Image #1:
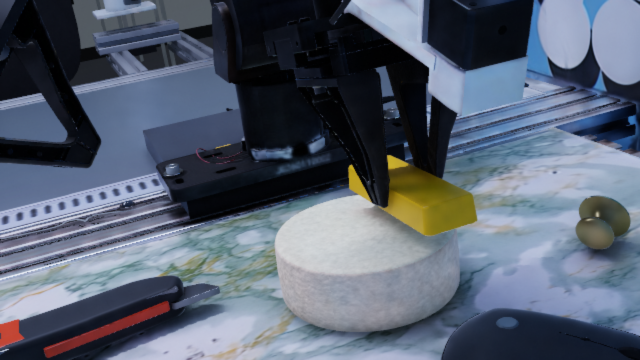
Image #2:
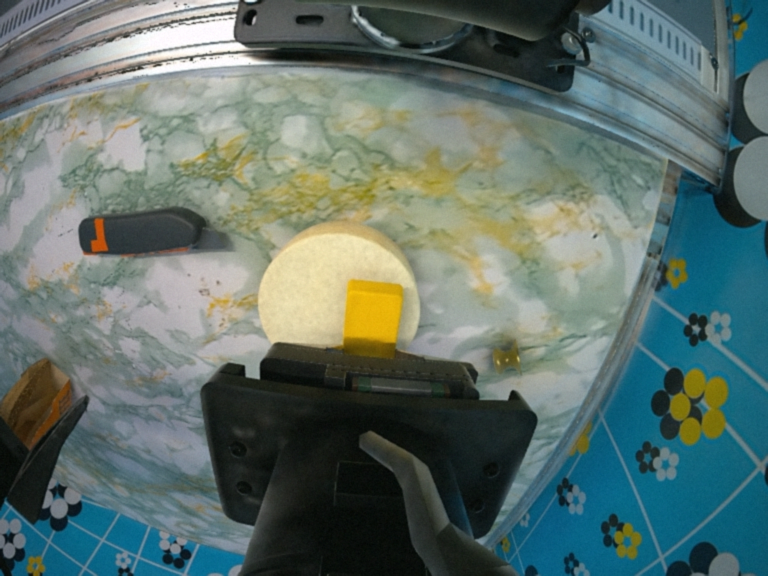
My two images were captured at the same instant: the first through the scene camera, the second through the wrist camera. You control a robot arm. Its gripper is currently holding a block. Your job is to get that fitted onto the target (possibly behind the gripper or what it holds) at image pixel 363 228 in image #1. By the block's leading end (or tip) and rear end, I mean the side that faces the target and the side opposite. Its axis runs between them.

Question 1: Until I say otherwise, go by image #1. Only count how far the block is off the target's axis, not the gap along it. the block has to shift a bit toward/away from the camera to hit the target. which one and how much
away, 6.2 mm
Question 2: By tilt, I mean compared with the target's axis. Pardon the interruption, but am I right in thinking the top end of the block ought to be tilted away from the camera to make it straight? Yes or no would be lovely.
No
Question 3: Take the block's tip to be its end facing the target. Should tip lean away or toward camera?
away
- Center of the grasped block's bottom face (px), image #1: (408, 204)
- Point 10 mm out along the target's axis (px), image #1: (362, 211)
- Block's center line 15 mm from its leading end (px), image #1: (405, 178)
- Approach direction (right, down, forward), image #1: [0.13, 0.92, 0.36]
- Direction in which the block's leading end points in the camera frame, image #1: [0.14, 0.94, 0.31]
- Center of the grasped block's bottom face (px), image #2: (367, 354)
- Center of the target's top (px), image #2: (336, 315)
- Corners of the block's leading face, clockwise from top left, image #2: (347, 278), (403, 284), (382, 414), (337, 410)
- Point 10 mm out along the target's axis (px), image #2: (335, 323)
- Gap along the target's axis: 14.6 mm
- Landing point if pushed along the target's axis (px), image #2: (367, 341)
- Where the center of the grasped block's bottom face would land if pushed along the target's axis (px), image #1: (410, 228)
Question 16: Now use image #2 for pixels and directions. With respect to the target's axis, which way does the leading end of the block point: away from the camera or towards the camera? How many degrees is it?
Away, 3°
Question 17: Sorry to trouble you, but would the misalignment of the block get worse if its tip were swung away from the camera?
Yes
